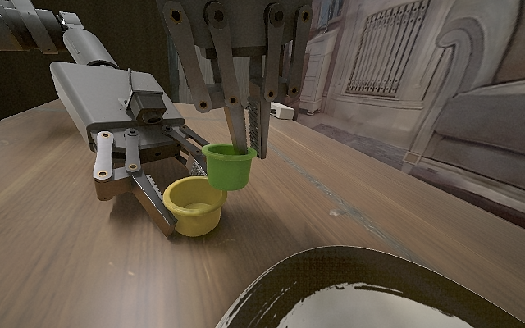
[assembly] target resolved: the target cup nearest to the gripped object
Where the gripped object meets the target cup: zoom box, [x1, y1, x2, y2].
[120, 110, 300, 290]
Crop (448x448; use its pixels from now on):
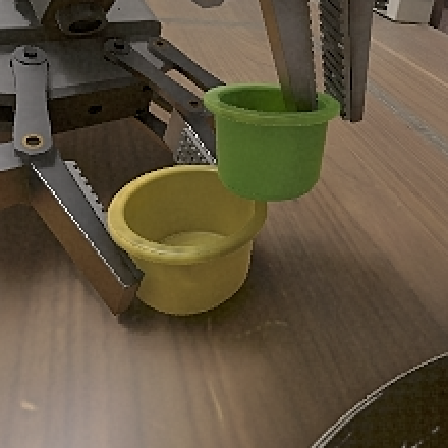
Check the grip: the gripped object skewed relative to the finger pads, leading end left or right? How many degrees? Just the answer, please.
15° left
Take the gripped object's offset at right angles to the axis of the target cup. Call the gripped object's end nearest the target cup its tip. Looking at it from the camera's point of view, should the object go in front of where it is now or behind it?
front
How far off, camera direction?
9 mm too far from the camera.
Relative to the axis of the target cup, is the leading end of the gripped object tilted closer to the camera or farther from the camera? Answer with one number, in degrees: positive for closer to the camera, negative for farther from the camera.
9
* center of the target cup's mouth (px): (192, 202)
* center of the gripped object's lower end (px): (269, 180)
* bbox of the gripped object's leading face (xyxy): [222, 163, 314, 201]
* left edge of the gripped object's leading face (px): (222, 180)
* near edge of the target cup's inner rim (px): (184, 245)
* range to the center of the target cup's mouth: 16.8 cm
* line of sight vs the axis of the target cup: 53°
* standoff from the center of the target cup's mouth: 5 mm
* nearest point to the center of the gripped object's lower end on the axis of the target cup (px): (192, 192)
